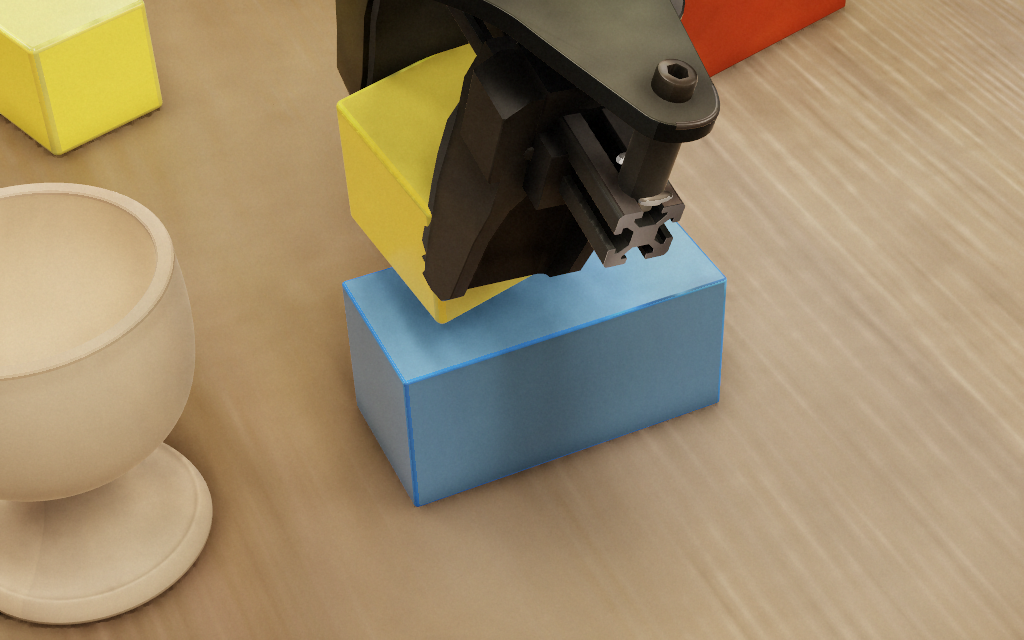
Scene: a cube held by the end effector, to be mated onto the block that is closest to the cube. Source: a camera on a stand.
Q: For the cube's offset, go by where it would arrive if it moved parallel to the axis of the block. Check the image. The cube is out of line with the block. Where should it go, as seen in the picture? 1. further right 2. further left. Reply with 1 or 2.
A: 1

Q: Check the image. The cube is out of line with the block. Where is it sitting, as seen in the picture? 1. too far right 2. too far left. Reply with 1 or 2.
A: 2

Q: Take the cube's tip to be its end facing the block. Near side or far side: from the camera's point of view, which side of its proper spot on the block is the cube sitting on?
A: Far side

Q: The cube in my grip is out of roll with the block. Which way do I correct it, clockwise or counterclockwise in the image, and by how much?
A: Clockwise, by 10°.

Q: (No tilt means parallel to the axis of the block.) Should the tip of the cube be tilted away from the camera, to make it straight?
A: No
